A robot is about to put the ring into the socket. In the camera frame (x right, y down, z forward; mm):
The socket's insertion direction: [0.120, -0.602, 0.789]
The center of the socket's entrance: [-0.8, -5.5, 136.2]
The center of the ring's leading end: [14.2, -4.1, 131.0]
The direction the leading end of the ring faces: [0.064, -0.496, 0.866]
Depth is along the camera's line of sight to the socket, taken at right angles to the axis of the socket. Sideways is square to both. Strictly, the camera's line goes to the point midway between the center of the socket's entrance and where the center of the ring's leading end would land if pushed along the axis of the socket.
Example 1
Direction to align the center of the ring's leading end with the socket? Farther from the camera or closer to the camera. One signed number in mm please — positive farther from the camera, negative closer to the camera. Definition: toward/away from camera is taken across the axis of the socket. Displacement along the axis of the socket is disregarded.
3.3
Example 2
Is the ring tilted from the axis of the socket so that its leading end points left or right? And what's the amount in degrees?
Left, 3°
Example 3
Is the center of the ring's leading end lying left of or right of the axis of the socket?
Right
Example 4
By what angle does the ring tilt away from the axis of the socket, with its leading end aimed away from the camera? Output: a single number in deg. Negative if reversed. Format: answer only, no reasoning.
8
